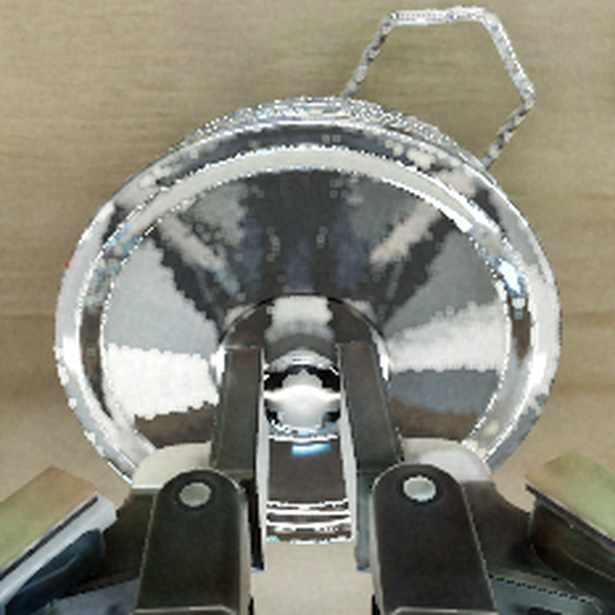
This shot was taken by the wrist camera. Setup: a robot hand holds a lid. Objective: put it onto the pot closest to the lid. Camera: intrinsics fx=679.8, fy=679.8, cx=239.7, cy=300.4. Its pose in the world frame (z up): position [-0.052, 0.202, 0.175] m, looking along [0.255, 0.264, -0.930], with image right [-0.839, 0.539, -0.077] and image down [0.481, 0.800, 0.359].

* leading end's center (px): x=300, y=360
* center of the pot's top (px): x=310, y=323
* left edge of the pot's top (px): x=96, y=329
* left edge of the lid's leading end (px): x=61, y=367
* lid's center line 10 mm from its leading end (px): x=301, y=390
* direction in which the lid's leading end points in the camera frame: [0.06, -0.48, 0.87]
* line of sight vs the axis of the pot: 23 deg
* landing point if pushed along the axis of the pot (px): x=300, y=321
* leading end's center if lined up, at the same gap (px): x=312, y=362

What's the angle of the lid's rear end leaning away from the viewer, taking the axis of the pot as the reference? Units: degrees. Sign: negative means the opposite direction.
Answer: +8

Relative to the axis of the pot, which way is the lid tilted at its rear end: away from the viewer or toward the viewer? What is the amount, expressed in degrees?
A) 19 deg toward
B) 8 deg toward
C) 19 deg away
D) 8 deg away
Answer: D

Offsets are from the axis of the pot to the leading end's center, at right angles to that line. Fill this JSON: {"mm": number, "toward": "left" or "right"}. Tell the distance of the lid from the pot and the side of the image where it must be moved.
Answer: {"mm": 2, "toward": "right"}

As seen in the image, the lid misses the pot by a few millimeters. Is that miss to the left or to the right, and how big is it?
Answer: To the left, 2 mm

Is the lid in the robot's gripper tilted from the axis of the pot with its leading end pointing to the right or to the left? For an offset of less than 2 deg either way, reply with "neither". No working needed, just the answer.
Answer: neither

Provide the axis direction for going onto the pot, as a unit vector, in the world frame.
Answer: [0.00, 0.00, -1.00]

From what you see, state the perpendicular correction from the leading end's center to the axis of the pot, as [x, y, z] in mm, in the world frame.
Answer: [-1.7, 1.4, 0.0]

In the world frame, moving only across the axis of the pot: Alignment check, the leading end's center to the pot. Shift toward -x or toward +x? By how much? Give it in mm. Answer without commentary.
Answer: -x, 2 mm

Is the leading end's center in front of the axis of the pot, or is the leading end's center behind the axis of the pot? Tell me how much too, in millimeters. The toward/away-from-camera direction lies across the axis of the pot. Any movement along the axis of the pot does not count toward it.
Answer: 0 mm

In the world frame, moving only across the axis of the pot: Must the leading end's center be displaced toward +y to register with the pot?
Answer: yes

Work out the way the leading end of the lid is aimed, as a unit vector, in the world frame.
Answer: [-0.06, -0.13, -0.99]
